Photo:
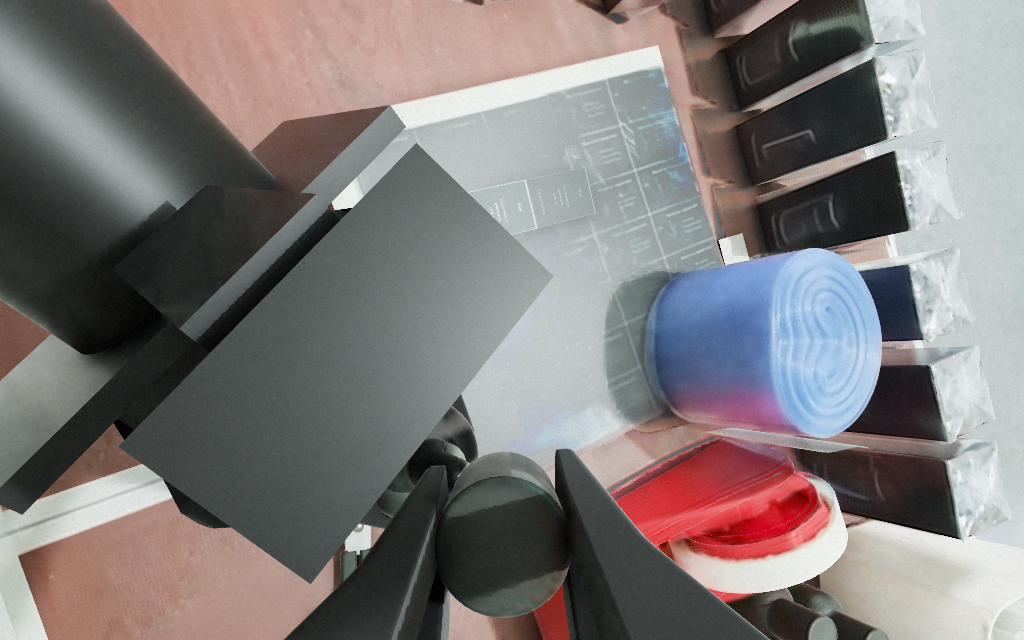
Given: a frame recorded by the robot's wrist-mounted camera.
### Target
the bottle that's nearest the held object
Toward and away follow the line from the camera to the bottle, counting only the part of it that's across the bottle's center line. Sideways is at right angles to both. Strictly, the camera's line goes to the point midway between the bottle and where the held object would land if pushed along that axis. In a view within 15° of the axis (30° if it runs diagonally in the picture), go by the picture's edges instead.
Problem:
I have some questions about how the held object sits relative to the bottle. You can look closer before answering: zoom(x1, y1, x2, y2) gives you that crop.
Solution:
zoom(340, 320, 660, 640)
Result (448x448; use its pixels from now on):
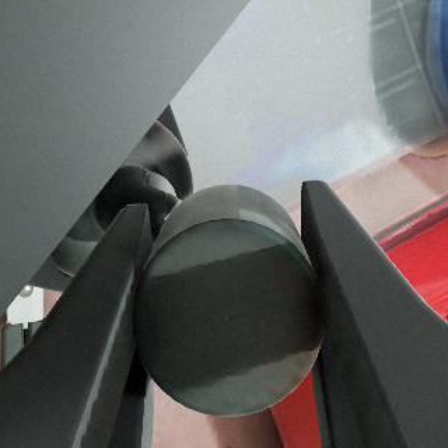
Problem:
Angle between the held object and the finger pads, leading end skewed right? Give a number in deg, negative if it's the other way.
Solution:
0
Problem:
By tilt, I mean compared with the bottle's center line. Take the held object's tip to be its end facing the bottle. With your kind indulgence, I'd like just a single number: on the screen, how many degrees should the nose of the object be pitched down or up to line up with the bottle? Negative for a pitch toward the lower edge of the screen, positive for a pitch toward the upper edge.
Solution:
-11°
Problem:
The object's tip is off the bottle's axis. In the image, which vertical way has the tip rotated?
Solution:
Up
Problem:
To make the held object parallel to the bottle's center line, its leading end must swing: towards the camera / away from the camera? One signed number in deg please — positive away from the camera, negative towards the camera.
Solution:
-20
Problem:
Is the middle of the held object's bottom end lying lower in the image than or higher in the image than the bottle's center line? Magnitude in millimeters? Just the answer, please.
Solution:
lower, 0.1 mm
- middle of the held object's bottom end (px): (228, 258)
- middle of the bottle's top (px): (162, 220)
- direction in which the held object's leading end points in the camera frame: [-0.01, 0.08, 1.00]
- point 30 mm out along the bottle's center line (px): (229, 258)
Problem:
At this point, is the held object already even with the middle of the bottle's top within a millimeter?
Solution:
no
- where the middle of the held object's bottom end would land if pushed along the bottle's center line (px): (165, 222)
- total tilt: 22 degrees
